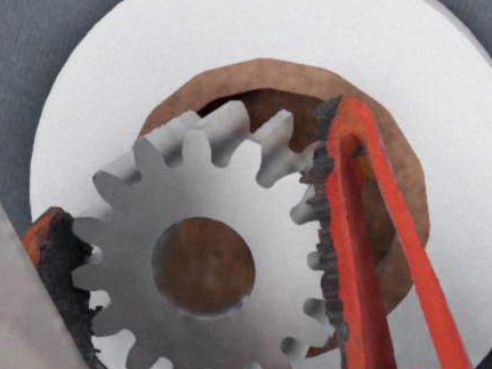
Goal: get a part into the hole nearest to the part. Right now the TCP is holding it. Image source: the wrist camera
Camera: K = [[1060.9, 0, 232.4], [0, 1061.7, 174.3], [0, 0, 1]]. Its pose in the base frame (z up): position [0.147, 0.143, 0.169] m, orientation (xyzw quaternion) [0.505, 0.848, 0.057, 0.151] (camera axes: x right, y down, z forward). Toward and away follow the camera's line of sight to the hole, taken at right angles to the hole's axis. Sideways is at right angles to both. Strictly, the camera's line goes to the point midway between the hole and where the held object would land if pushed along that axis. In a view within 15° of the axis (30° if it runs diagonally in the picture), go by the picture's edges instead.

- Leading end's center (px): [241, 224]
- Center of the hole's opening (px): [270, 214]
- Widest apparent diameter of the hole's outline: 254 px
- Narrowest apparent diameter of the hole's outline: 239 px
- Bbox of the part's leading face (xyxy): [123, 100, 365, 341]
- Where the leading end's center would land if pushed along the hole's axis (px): [262, 191]

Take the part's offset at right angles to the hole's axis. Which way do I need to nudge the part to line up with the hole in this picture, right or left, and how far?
Right, 3.5 mm

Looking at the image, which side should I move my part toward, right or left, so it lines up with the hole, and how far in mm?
Right, 3.5 mm

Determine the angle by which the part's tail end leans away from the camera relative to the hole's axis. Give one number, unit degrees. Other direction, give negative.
-1

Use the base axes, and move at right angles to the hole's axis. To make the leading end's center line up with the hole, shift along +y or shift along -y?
+y

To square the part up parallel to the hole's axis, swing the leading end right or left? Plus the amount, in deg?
3° left

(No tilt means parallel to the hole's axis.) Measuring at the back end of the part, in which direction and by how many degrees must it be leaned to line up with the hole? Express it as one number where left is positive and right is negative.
-3°

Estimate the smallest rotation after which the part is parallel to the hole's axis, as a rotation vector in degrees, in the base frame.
[-3, 1, 0]

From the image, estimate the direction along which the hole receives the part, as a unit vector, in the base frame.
[0.00, 0.00, -1.00]

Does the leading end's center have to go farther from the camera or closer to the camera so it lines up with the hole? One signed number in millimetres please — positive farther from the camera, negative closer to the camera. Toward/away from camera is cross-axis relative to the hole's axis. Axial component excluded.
3.1

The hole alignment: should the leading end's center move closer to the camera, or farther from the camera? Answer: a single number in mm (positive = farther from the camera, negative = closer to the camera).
3.1

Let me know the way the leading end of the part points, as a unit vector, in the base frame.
[0.01, 0.05, -1.00]

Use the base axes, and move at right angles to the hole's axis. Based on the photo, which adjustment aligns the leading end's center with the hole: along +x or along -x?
+x
